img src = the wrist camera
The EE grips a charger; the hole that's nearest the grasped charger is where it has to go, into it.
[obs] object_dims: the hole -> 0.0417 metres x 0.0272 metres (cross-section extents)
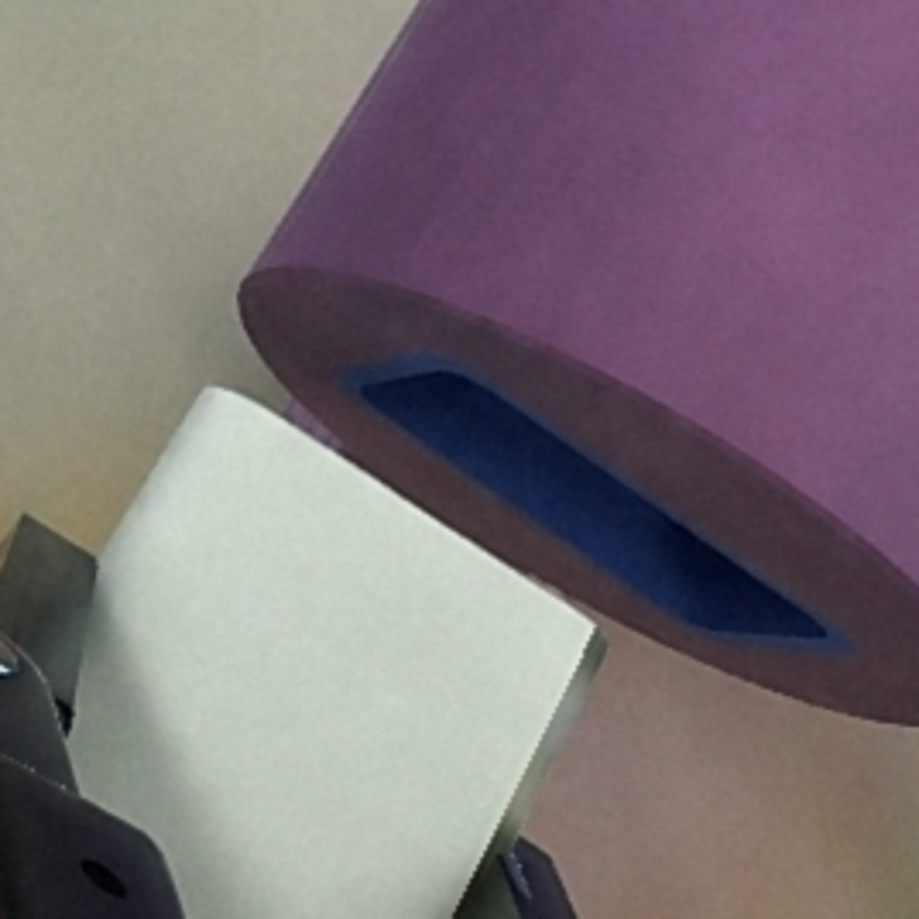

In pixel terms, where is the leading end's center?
[388, 526]
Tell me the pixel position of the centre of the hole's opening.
[584, 508]
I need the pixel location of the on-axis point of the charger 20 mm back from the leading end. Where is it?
[265, 744]
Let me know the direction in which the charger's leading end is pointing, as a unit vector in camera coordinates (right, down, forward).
[0.50, -0.78, 0.38]
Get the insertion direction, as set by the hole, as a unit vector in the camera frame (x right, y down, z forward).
[0.51, -0.79, 0.33]
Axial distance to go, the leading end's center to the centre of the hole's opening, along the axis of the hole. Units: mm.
13.1 mm
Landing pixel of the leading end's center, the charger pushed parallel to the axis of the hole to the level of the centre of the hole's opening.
[465, 391]
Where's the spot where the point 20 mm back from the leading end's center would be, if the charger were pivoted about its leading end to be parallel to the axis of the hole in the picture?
[263, 744]
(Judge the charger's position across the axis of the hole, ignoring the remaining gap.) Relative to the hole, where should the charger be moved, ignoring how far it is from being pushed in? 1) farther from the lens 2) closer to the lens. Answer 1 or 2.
1
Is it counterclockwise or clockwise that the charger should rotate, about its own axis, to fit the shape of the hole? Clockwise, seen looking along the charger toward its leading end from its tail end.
Clockwise
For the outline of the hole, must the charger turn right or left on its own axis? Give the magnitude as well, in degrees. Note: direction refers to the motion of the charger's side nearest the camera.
12 degrees right
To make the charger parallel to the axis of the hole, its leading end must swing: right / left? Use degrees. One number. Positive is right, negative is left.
1
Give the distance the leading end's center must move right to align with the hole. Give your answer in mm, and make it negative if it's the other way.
13.7
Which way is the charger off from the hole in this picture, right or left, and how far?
Left, 13.7 mm
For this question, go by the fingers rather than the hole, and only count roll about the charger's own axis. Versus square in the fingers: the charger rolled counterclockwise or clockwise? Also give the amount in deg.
8 degrees counterclockwise
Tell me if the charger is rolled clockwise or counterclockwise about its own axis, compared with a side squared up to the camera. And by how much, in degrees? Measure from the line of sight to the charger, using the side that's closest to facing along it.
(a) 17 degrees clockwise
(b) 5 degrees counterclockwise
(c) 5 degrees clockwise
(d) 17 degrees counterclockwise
c
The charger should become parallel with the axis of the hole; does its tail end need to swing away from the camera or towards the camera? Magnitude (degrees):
3 degrees away
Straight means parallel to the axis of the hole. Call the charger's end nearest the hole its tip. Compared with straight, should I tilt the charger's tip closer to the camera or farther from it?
Closer to the camera.
